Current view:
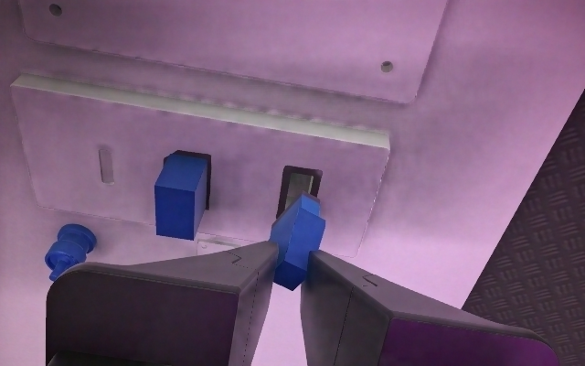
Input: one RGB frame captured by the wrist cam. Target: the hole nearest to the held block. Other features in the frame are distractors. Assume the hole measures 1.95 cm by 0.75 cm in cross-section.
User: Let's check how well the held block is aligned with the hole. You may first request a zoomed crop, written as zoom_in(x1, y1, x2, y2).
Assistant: zoom_in(200, 110, 410, 320)
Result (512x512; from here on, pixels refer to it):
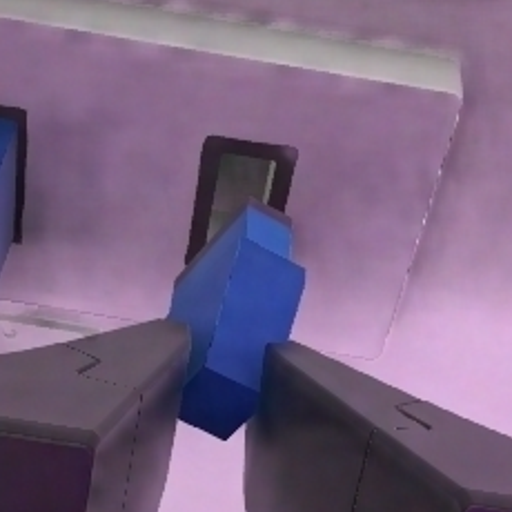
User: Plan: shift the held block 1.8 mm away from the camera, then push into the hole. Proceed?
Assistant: No. Roll the held block 24.3 deg counterclockwise, as seen from its tail end. Then make that move, and slide it straight in.
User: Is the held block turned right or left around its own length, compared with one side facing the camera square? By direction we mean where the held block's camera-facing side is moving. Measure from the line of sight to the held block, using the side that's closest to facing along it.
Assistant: right
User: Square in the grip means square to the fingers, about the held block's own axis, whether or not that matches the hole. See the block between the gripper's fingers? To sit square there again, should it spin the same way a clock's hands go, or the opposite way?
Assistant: It should spin the opposite way to a clock's hands, by 23.4°.
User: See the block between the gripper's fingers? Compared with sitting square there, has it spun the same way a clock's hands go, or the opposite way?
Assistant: It has spun the same way as a clock's hands, by 23.4°.
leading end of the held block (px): (232, 249)
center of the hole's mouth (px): (238, 211)
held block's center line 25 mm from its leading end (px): (215, 398)
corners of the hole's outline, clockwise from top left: (221, 151), (277, 161), (254, 267), (202, 259)
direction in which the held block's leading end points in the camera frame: [0.08, -0.64, 0.77]
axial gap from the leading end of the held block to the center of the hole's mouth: 9.8 mm
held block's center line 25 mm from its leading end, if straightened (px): (213, 396)
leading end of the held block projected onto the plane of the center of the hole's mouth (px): (237, 201)
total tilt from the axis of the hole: 1.1 deg
